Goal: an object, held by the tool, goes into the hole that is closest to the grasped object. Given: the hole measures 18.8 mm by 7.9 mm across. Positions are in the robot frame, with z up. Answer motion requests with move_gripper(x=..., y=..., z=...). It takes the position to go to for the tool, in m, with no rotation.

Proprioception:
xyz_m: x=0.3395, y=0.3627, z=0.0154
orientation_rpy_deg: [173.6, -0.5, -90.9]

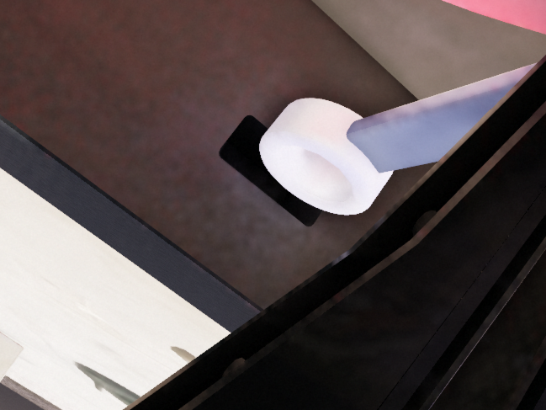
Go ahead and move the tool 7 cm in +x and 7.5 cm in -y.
move_gripper(x=0.4095, y=0.2877, z=0.0154)
